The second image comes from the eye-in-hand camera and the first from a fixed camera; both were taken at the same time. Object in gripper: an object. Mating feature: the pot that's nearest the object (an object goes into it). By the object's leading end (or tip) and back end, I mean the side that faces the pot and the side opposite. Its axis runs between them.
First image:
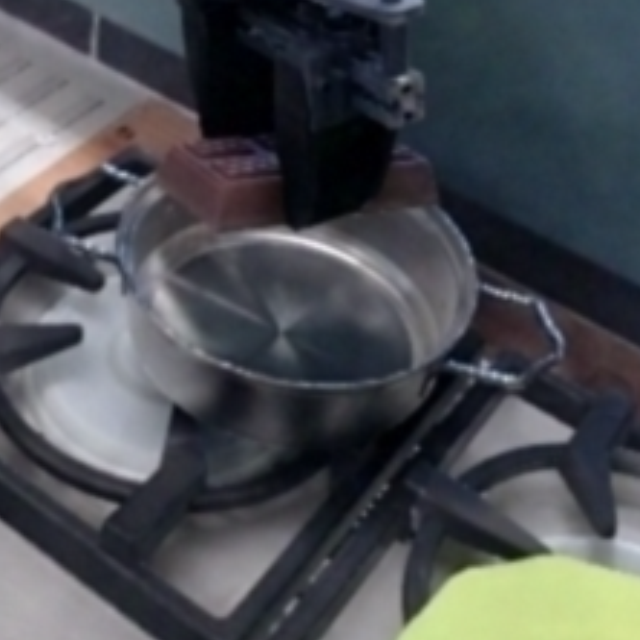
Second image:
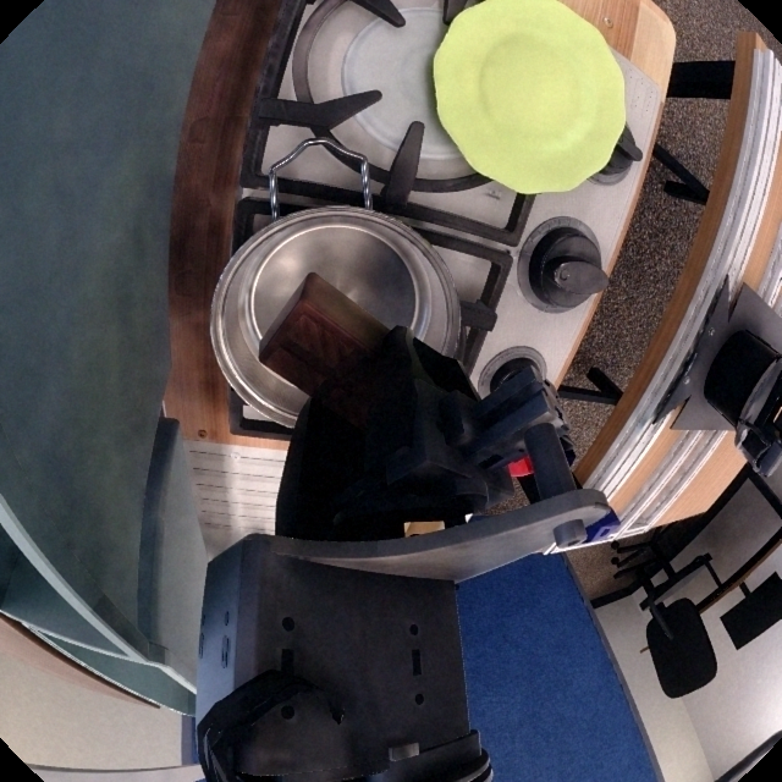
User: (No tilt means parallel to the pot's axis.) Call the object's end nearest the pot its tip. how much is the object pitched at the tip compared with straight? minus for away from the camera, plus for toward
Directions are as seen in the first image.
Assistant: +16.3°
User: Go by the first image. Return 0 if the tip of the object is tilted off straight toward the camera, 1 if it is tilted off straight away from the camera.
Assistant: 0
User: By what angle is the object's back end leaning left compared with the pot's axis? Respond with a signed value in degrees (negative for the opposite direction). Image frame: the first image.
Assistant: 2.7
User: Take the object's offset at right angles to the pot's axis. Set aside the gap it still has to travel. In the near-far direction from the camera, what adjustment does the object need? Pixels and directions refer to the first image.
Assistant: Move it farther from the camera.
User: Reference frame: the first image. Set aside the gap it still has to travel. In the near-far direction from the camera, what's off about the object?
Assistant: It's too near the camera.
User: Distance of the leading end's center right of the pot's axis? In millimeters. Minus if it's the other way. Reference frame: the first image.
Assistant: -2
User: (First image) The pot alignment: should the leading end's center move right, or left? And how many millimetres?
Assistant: right, 2 mm
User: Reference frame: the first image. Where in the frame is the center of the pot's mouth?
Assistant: [295, 250]
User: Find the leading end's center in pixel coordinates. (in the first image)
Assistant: [296, 193]
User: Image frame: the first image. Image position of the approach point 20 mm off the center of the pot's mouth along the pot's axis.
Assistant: [306, 192]
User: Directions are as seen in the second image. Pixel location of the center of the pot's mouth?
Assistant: [336, 336]
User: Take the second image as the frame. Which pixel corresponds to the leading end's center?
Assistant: [370, 371]
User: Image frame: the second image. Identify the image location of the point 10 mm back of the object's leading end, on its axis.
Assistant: [365, 392]
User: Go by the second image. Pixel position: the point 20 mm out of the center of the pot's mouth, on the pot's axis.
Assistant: [337, 362]
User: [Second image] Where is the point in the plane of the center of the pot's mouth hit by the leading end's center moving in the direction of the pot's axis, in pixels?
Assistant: [362, 335]
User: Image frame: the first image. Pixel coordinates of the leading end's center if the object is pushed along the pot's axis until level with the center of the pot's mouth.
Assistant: [282, 272]
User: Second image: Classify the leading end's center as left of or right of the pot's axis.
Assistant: right
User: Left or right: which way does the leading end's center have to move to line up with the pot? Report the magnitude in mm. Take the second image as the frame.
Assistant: left, 10 mm
